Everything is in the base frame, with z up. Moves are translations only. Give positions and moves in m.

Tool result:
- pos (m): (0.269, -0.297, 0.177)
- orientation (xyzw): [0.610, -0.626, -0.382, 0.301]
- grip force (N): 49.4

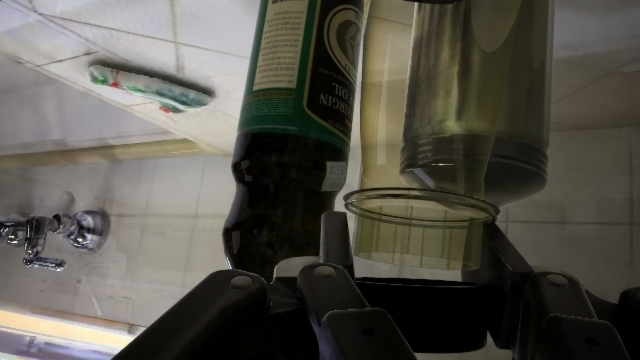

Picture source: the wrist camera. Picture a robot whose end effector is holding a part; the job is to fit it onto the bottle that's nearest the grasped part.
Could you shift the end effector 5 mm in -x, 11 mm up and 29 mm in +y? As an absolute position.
(0.264, -0.268, 0.188)
